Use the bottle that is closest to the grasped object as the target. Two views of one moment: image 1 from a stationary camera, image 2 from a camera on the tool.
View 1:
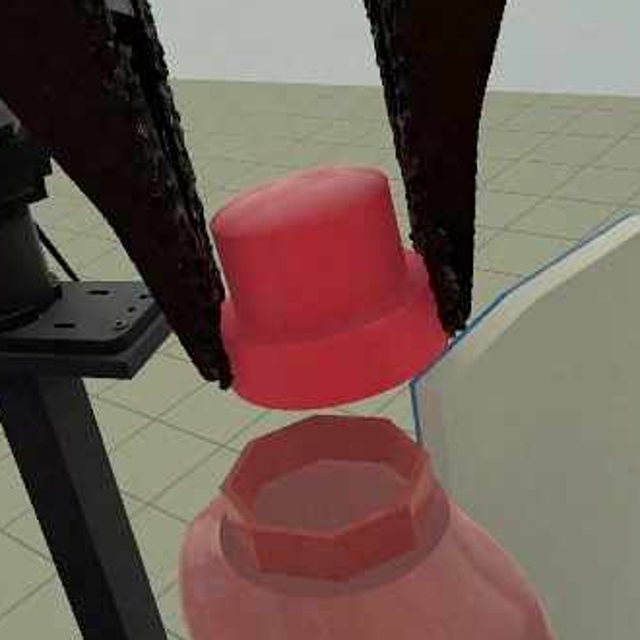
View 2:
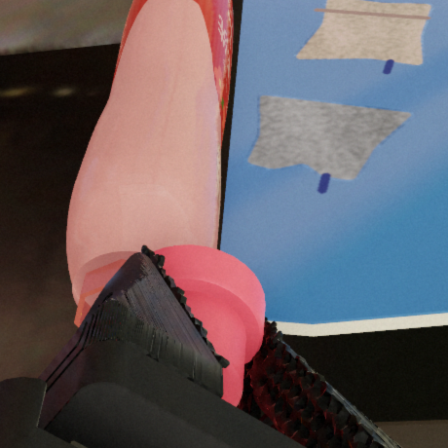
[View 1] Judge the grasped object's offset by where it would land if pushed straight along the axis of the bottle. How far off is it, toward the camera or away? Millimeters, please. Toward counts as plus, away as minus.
-23 mm
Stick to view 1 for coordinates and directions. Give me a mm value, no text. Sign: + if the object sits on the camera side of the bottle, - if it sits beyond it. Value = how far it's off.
-23
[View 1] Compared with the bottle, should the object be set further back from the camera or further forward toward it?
Further forward
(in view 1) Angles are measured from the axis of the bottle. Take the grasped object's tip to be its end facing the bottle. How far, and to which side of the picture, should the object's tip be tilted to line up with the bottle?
3.6° to the left
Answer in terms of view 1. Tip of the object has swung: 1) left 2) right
2
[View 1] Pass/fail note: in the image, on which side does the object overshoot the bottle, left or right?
Right
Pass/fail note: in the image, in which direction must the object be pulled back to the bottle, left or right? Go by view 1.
Left
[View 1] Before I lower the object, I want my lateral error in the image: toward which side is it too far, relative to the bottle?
The right.
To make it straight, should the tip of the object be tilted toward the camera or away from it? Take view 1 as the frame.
The tip should be tilted 3.6° away from the camera.
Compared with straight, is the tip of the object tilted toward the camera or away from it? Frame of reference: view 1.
The tip is tilted 3.6° toward the camera.
